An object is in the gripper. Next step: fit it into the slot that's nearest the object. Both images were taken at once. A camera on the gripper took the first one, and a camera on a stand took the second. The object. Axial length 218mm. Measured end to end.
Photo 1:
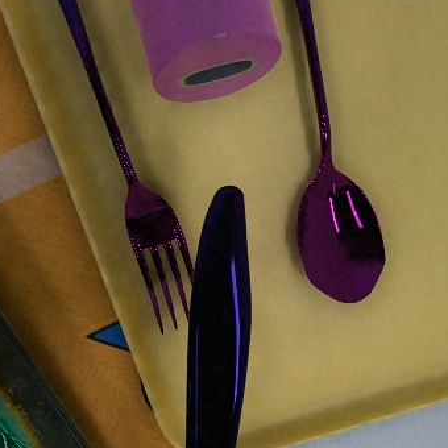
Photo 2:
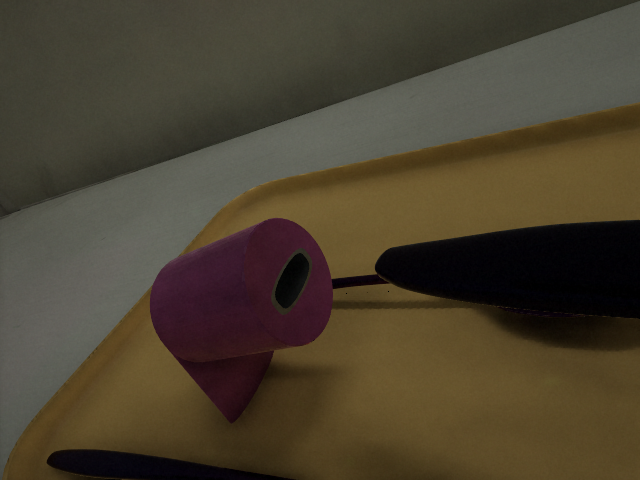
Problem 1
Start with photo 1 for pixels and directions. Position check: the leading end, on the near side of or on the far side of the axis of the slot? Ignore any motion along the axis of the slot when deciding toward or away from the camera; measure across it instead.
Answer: near side
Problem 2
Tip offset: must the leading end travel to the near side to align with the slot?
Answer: no
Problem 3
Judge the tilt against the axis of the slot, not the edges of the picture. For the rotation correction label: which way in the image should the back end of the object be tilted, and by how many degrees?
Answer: Right, 19.8°
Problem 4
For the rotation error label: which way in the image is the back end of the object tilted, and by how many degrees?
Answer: Left, 19.8°
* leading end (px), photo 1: [230, 185]
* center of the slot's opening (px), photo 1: [218, 73]
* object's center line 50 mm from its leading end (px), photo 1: [217, 359]
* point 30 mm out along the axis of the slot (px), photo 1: [246, 177]
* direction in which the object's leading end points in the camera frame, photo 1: [0.08, -1.00, -0.06]
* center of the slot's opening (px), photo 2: [293, 279]
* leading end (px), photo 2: [379, 262]
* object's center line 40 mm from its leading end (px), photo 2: [561, 265]
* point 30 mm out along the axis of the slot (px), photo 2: [383, 253]
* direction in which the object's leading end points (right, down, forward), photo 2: [-0.62, 0.03, 0.79]
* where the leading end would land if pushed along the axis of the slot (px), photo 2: [283, 288]
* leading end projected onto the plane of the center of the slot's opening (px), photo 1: [200, 75]
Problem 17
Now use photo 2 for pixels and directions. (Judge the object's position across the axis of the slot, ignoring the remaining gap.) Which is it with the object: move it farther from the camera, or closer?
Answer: Move it farther from the camera, 5 mm.
